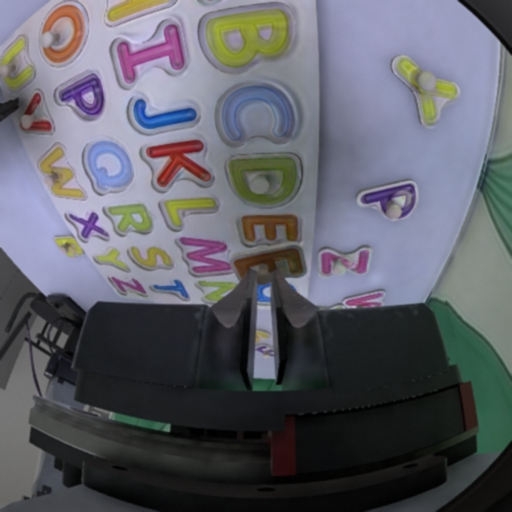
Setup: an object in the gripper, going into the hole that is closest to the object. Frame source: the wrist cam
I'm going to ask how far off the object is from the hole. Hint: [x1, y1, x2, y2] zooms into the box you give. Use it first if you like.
[170, 180, 320, 330]
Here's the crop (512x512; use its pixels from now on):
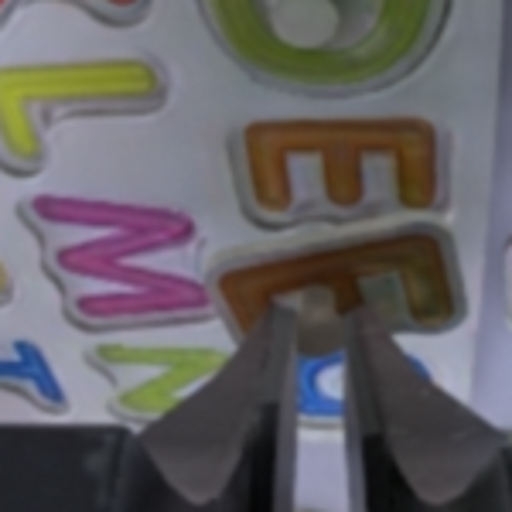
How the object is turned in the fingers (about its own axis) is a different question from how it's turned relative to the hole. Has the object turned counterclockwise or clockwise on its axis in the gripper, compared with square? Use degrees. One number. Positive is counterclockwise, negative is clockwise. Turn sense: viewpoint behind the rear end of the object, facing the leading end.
15
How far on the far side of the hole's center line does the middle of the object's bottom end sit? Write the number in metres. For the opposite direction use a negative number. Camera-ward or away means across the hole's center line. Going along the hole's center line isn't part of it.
-0.001
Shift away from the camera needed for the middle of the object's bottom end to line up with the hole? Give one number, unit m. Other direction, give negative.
0.001
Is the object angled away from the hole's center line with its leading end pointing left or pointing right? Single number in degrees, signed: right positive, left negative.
-6
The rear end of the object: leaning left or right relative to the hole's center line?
right
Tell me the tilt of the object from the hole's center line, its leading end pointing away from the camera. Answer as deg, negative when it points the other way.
0
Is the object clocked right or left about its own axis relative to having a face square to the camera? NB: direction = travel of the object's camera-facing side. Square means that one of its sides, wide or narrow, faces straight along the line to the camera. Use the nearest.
left
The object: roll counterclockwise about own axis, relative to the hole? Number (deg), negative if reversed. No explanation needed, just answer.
9
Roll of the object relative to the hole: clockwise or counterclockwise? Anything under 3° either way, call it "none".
counterclockwise
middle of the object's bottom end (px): x=339, y=287
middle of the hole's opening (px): x=340, y=176
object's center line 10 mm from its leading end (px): x=340, y=330
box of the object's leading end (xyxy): [205, 211, 466, 351]
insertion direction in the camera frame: [0.11, -0.73, 0.68]
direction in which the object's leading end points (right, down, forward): [0.01, -0.73, 0.69]
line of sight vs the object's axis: 49°
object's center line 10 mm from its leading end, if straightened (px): x=334, y=330
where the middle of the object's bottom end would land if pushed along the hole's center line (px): x=349, y=174
